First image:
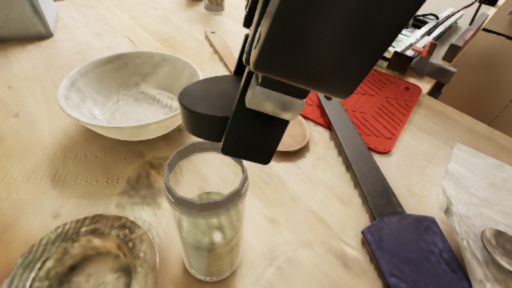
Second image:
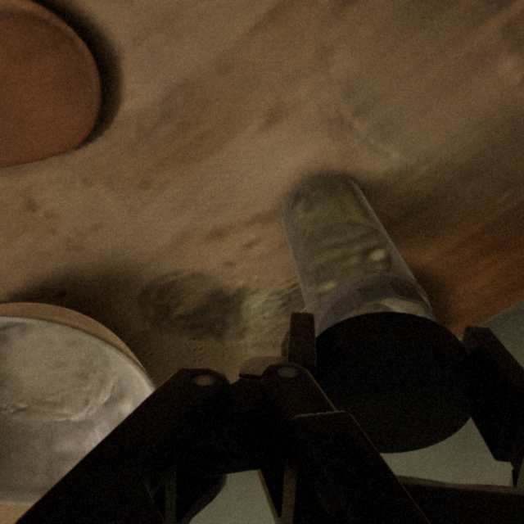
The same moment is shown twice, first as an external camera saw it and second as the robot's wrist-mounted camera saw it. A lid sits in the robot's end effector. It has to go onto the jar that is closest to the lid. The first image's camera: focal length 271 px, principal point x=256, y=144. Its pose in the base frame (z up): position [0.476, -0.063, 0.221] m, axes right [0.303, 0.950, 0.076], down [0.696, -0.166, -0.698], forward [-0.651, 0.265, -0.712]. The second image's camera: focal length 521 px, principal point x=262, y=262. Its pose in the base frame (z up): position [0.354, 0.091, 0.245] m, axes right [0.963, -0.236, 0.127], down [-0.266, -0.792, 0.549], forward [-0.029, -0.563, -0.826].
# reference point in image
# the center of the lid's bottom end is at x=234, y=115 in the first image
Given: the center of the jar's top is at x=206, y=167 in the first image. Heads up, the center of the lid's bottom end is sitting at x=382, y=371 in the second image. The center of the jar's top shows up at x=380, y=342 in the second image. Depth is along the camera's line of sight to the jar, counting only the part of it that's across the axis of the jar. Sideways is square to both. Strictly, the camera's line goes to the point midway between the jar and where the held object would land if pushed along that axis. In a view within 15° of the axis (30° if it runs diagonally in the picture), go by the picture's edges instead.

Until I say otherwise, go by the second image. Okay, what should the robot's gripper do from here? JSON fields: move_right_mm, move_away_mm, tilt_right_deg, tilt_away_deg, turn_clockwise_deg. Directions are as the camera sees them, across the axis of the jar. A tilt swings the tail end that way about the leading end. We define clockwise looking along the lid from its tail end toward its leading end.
{"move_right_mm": 3.3, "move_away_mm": 17.4, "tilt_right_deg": 13, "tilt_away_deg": 2, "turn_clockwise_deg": 0}
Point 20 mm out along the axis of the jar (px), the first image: x=204, y=141
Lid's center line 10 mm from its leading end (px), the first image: x=233, y=97
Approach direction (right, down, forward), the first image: [-0.08, 0.70, 0.71]
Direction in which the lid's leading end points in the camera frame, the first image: [0.00, 0.84, 0.55]
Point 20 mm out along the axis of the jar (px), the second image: x=399, y=382
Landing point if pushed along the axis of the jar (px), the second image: x=358, y=314
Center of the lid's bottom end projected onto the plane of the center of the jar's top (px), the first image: x=233, y=153

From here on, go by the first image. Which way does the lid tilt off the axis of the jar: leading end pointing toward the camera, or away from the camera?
Toward

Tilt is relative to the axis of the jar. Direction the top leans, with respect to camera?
Away from the camera.
